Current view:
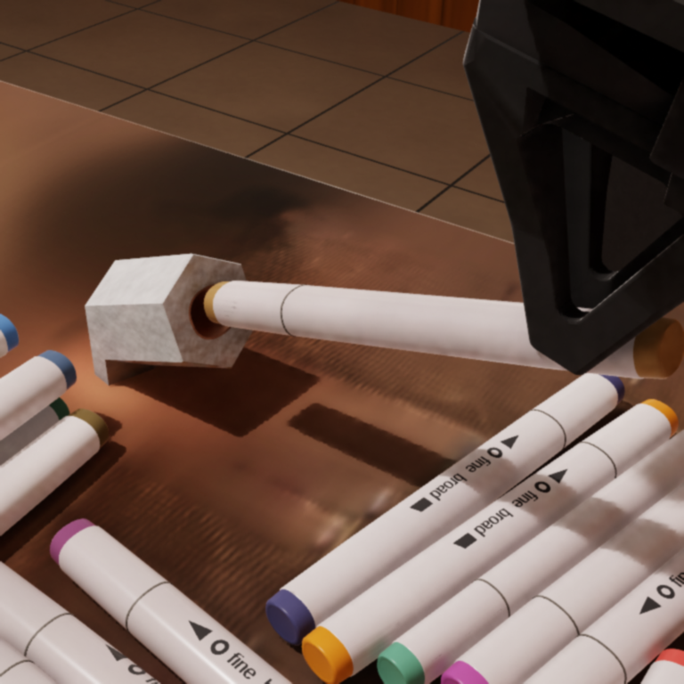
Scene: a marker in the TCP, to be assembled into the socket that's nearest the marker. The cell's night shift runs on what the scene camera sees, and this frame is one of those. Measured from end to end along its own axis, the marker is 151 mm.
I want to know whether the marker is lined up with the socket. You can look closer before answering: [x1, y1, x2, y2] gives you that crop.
[140, 220, 350, 430]
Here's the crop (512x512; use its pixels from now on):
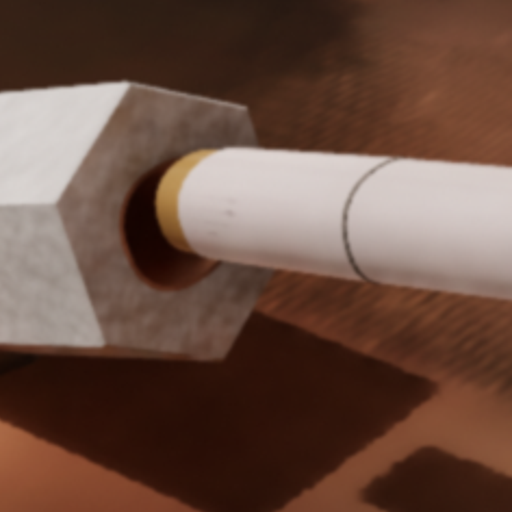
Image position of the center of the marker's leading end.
(194, 199)
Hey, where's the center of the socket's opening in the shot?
(178, 223)
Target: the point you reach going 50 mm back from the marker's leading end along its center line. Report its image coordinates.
(476, 229)
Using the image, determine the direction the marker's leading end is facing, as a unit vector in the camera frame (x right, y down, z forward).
[-0.74, -0.10, 0.67]
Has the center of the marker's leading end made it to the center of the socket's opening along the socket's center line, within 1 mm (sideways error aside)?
no
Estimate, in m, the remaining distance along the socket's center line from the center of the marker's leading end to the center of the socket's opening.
0.0059 m
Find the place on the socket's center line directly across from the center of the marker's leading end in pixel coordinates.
(205, 223)
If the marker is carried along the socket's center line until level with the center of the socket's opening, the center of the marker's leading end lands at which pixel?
(166, 200)
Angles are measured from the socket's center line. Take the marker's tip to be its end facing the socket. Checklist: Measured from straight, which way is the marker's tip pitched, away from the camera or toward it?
The tip is pitched 3° toward the camera.
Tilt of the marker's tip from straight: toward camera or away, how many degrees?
Toward, 3°
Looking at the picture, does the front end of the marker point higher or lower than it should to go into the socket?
higher
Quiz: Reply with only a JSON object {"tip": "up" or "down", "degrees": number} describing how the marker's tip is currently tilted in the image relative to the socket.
{"tip": "up", "degrees": 5}
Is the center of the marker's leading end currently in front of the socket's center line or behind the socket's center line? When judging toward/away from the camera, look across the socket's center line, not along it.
in front
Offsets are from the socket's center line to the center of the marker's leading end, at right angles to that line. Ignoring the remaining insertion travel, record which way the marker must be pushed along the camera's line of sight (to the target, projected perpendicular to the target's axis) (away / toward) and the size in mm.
Away, 1.7 mm
